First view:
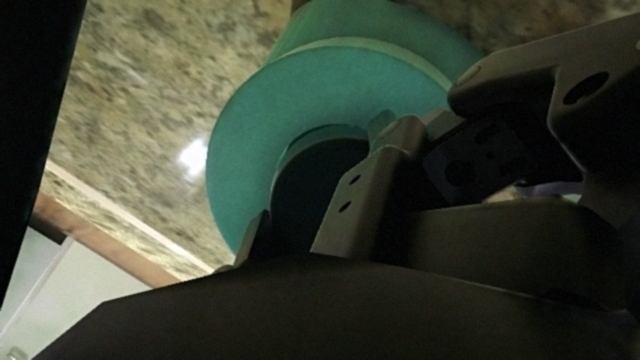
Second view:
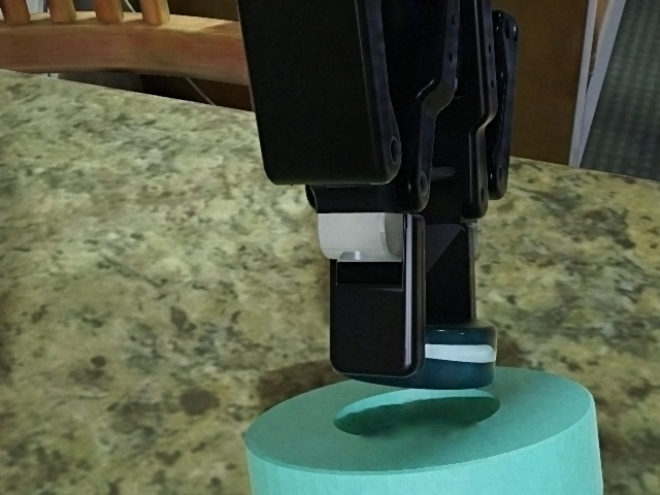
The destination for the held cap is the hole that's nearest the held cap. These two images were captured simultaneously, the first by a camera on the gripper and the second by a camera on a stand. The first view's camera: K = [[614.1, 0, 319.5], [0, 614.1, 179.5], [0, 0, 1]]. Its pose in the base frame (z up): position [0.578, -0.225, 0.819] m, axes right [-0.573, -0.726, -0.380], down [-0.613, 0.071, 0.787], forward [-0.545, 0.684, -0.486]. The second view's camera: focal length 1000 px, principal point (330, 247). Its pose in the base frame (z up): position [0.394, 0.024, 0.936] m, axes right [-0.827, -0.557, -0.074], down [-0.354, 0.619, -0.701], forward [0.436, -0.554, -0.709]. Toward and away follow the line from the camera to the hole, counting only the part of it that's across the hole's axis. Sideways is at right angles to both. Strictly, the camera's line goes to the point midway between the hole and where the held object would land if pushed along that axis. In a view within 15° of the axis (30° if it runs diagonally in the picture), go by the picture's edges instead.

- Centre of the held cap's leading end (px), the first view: (341, 192)
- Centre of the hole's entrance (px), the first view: (340, 190)
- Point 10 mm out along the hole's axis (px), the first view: (335, 202)
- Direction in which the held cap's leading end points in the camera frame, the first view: [-0.02, -0.35, 0.94]
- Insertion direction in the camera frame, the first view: [0.18, -0.33, 0.93]
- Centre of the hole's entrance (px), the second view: (416, 410)
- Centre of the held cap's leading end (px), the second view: (412, 375)
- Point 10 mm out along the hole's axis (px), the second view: (411, 371)
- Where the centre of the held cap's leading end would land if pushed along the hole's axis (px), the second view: (416, 407)
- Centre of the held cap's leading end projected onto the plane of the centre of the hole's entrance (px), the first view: (345, 183)

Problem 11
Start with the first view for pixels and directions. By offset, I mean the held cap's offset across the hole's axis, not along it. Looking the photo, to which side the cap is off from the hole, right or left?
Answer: Right

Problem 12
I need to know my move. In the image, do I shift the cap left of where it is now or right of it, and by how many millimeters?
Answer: Left of it, 0.6 mm

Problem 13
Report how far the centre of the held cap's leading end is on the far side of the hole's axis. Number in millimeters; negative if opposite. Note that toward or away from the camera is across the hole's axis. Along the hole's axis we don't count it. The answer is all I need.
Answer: -2.9

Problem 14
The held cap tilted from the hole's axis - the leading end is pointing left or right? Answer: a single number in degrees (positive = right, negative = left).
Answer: -11

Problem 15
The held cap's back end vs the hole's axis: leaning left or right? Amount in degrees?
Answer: 11° right
